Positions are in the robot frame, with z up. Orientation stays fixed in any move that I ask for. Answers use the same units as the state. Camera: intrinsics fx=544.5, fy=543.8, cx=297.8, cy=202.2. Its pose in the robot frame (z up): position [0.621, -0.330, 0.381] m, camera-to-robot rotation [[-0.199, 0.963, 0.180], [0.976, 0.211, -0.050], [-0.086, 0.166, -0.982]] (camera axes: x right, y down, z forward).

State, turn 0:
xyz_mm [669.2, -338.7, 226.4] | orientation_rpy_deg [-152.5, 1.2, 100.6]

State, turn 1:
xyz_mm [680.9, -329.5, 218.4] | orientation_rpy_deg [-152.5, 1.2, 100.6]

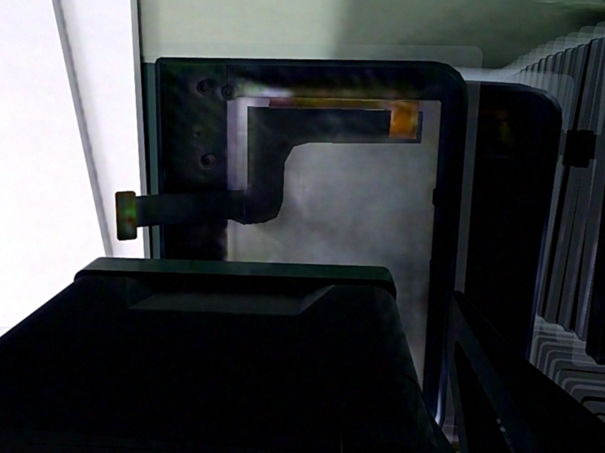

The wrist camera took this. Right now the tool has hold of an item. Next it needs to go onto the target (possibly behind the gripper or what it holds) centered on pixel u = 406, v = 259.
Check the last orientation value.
[-152.5, 1.2, 100.6]
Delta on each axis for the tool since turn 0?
[11.7, 9.2, -8.0]
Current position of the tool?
[680.9, -329.5, 218.4]
